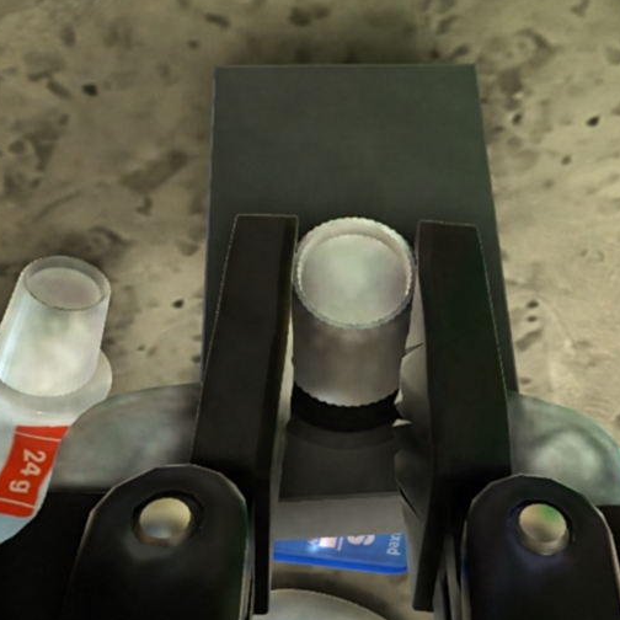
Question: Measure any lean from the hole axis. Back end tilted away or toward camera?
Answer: away
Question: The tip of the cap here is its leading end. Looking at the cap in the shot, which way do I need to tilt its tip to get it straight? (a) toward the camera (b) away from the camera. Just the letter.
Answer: b
